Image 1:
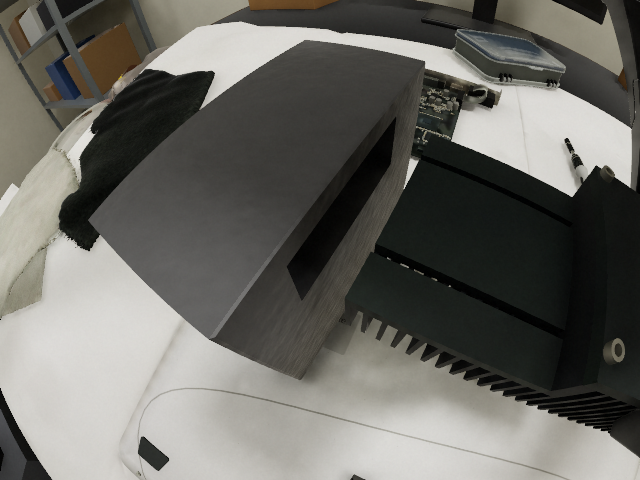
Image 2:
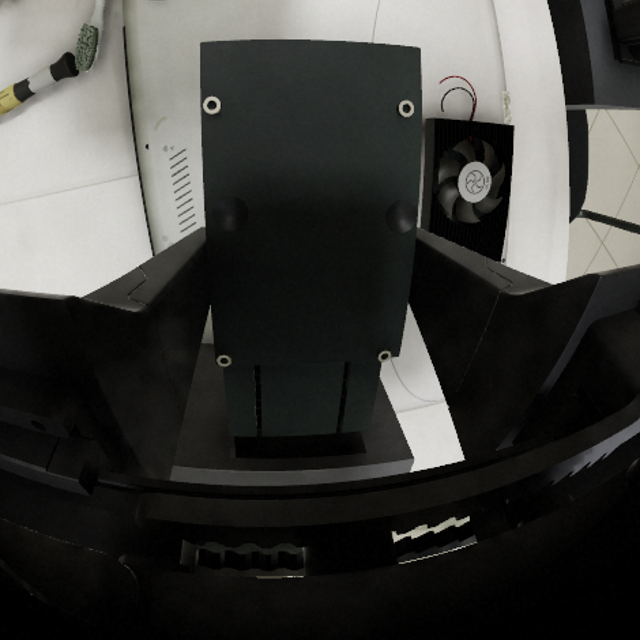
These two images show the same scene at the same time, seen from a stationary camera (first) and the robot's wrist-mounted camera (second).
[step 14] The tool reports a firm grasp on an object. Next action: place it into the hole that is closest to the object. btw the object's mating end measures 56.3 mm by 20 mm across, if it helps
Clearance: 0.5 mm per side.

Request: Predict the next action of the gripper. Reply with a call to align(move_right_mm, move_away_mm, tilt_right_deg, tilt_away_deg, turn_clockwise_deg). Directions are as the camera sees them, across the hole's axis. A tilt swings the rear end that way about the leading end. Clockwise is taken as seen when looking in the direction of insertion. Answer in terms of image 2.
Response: align(0.3, -1.6, 1, 1, 0)

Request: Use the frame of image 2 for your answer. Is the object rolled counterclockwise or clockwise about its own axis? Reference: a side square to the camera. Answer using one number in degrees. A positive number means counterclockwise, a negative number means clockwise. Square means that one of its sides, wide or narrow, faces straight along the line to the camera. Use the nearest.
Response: 6.4
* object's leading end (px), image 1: (395, 221)
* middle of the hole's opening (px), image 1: (354, 200)
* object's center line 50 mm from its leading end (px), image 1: (555, 294)
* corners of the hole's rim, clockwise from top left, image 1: (396, 115), (390, 164), (301, 301), (286, 266)
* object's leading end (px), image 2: (298, 418)
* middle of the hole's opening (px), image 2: (297, 440)
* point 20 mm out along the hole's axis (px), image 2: (300, 408)
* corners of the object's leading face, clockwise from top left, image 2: (233, 404), (358, 399), (368, 429), (229, 436)
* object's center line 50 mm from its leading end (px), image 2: (302, 319)
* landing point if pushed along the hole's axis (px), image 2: (297, 437)
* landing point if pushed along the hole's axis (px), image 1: (354, 203)

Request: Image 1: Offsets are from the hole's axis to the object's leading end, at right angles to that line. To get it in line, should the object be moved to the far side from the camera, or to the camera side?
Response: To the camera side, 1.4 mm.

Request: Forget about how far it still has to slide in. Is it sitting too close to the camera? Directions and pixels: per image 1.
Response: No

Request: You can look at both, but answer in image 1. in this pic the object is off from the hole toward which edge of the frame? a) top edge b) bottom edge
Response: b

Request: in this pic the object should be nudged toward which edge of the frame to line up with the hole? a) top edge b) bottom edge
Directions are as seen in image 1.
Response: a
